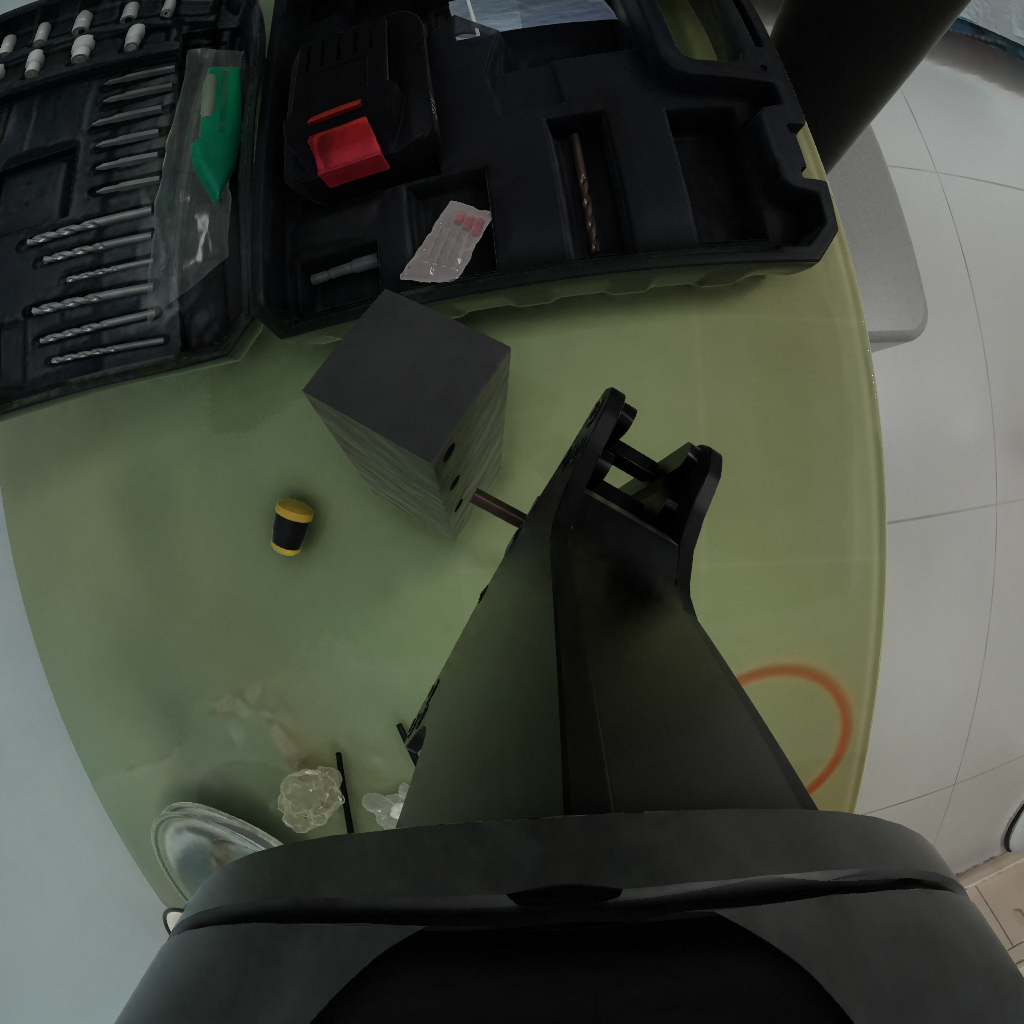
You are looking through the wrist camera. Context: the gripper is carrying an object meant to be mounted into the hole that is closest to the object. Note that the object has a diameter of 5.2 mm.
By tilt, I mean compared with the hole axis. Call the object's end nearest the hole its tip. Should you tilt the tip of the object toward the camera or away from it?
away
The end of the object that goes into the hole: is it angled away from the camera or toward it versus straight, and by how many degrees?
Toward the camera, 15°
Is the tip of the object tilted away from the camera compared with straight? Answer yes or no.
no
